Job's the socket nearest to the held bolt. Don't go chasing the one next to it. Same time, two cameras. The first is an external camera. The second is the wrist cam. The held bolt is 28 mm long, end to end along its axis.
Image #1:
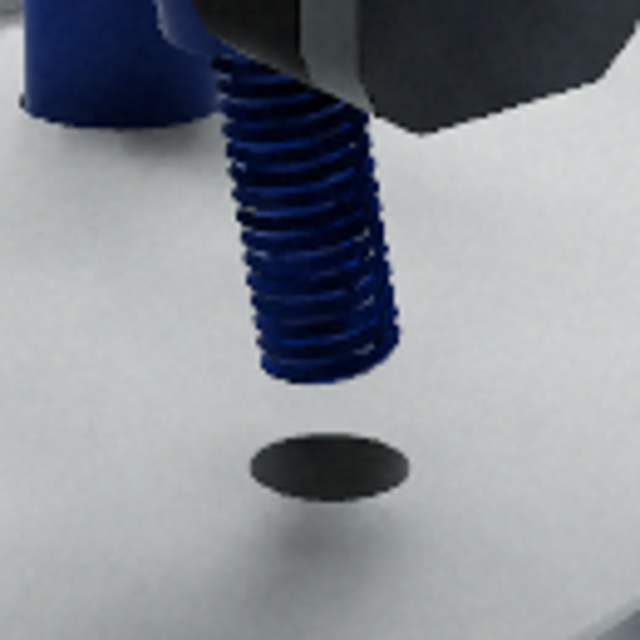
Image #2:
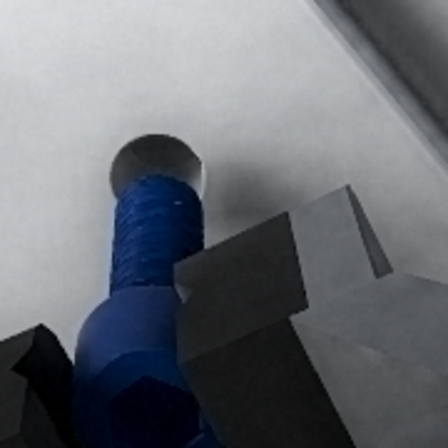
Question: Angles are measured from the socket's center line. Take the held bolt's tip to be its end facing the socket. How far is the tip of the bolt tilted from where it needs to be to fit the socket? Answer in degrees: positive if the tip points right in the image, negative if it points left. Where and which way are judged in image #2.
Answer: -3°
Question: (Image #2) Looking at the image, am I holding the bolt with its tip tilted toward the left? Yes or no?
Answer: Yes
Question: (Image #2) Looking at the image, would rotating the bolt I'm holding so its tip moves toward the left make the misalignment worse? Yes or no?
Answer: Yes
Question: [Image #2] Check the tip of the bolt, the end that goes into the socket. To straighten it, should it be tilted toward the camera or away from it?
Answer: Away from it
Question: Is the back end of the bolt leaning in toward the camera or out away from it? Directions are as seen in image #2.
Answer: away
